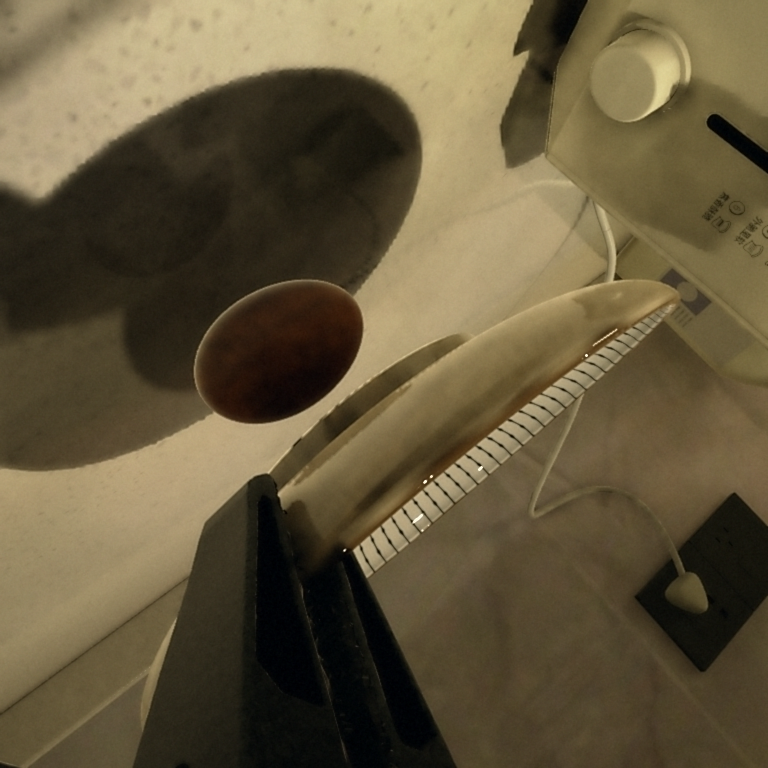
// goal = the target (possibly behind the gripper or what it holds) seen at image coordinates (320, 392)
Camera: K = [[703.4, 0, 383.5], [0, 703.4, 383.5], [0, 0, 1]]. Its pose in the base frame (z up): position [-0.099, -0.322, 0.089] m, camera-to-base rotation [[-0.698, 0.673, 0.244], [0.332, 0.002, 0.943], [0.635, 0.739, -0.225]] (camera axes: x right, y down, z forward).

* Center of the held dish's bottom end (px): (361, 429)
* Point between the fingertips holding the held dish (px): (267, 521)
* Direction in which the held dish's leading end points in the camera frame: [-0.63, -0.74, 0.22]
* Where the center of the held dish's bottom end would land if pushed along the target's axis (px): (316, 375)
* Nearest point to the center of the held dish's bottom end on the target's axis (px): (362, 442)
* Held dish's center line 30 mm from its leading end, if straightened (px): (427, 508)
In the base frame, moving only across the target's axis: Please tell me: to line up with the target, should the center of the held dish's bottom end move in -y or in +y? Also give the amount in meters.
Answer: +y, 0.0151 m
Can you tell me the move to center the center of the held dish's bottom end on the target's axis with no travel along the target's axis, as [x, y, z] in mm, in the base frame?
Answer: [7.8, 15.1, 0.0]
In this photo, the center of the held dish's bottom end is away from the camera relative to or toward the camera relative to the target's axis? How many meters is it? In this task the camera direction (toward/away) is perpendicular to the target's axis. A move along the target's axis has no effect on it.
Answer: Toward, 0.0168 m
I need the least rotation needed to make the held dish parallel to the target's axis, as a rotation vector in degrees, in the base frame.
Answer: [0, 0, 0]
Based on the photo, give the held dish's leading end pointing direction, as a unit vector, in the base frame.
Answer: [0.00, 0.00, -1.00]
